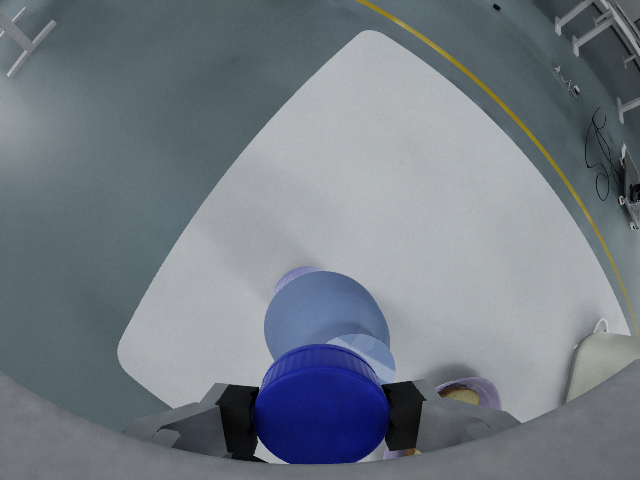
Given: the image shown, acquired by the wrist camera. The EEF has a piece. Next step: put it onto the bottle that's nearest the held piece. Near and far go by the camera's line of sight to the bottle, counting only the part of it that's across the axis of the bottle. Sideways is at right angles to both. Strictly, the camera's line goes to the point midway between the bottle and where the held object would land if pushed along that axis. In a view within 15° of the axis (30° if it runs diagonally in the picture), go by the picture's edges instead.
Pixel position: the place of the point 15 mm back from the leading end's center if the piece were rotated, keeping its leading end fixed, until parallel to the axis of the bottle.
(328, 419)
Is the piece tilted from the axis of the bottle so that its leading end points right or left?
Right
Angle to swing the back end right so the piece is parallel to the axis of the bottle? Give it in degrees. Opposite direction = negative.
8
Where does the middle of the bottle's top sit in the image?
(353, 376)
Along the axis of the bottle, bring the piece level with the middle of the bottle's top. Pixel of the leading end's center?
(317, 385)
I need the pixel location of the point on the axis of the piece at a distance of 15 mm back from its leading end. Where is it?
(321, 420)
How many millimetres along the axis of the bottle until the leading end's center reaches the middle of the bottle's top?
8.9 mm
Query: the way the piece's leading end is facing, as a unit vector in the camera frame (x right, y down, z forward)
[-0.01, 0.04, 1.00]
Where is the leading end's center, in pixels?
(320, 396)
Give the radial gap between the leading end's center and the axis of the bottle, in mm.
13.9 mm
